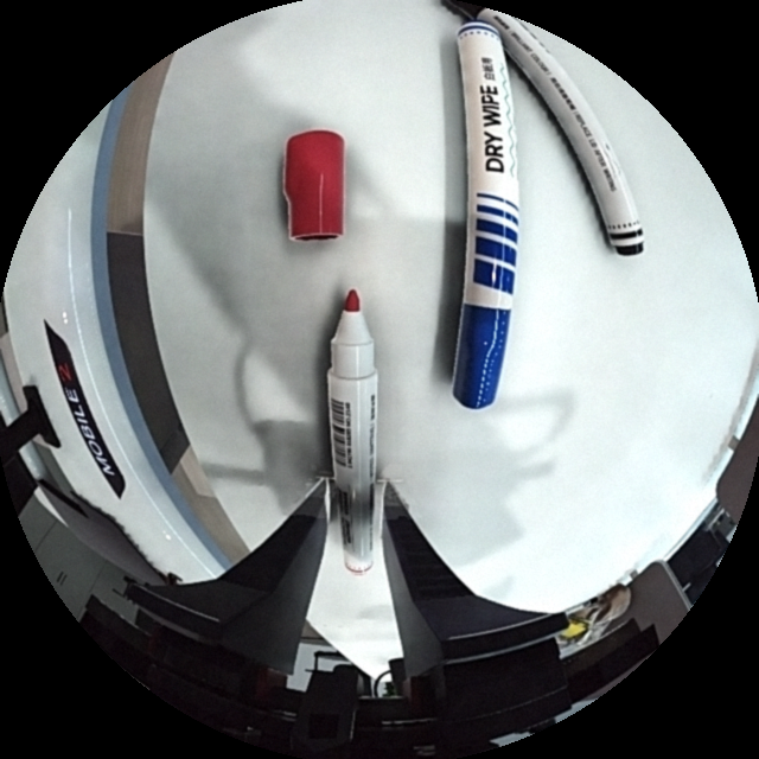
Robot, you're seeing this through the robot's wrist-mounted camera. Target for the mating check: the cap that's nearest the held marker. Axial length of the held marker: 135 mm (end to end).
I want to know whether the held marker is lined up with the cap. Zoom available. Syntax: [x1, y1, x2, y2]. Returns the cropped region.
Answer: [250, 210, 470, 430]
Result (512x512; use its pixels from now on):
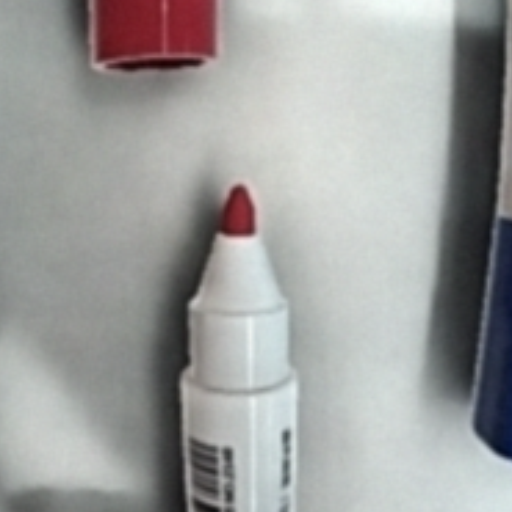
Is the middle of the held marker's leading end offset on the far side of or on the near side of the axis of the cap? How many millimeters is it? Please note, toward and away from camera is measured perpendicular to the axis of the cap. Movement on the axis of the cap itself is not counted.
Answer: Unclear from this view: somewhere between 5.0 mm to the near side and 6.0 mm to the far side. A closer look or another angle would help.
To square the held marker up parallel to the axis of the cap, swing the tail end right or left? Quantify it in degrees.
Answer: 2 degrees right
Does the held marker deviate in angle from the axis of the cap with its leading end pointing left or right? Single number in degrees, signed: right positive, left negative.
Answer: 2
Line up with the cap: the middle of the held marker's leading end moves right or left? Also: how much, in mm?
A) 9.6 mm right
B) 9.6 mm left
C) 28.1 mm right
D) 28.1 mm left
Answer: B
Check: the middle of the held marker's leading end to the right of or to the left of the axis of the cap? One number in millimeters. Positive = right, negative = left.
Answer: 9.6
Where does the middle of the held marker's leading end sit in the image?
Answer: [239, 184]
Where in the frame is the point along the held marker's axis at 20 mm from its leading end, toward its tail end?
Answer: [238, 346]
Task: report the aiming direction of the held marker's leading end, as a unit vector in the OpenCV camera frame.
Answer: [0.03, -0.93, -0.37]
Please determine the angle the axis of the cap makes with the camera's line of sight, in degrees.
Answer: 83
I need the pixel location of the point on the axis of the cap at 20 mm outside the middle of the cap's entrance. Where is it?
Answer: [160, 226]
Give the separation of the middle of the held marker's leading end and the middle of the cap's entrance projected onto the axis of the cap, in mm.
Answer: 15.1
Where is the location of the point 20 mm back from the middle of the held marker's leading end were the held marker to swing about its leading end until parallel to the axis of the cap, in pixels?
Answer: [243, 344]
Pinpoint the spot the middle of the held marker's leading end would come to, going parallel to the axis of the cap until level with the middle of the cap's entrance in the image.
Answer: [238, 58]
